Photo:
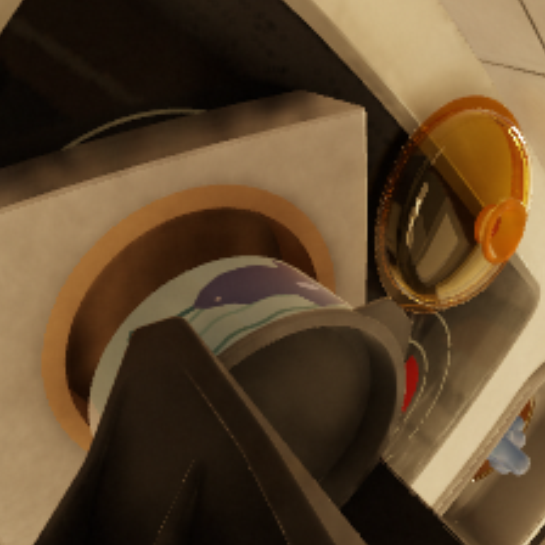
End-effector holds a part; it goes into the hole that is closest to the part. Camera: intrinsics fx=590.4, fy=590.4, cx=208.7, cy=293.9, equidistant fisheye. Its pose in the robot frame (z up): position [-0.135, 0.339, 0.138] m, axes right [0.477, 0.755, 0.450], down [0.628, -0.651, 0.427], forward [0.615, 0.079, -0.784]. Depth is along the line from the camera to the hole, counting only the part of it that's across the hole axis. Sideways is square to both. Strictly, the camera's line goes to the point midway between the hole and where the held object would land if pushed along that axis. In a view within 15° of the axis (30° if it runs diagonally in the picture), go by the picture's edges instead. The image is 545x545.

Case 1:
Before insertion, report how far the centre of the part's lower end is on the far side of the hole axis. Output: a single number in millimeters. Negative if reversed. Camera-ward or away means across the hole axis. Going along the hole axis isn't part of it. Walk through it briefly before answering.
Leading end at [220, 383], hole at [203, 343]
Gap along the axis ≈ 8.4 mm
Pushed straight in, it lands at [204, 365]
Its miss has a component of 17.0 px away from the camera
Scale that way ≈ 3.04 px/mm
Offset = 17.0 / 3.04 = 5.6 mm
Answer: 5.6
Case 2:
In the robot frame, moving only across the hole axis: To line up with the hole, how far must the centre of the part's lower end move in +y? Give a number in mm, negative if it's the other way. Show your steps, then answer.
Move right ≈ 3.4 mm, along [-0.01, 1.00, 0.00]
Move away from the camera ≈ -5.6 mm, along [1.00, 0.01, 0.00]
y: 3.4 × 1.0 + -5.6 × 0.01 = 3.3 mm
Answer: 3.3
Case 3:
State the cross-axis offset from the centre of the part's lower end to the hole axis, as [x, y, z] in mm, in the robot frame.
[-5.6, 3.4, 0.0]
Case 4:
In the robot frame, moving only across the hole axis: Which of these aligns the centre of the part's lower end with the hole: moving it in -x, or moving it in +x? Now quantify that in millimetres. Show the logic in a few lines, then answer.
Move right ≈ 3.4 mm, along [-0.01, 1.00, 0.00]
Move away from the camera ≈ -5.6 mm, along [1.00, 0.01, 0.00]
x: 3.4 × -0.01 + -5.6 × 1.0 = -5.6 mm
Answer: 5.6 mm -x
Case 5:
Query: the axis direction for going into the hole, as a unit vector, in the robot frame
[0.00, 0.00, -1.00]
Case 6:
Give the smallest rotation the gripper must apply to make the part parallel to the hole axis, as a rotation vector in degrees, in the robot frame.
[1, 0, 0]
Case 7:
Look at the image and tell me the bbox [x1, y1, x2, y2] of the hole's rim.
[65, 207, 319, 454]
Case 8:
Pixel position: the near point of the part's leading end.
[144, 299]
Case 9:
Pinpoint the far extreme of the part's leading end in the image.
[275, 444]
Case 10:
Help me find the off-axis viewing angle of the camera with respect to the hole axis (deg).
41
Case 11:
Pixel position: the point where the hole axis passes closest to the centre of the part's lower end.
[219, 361]
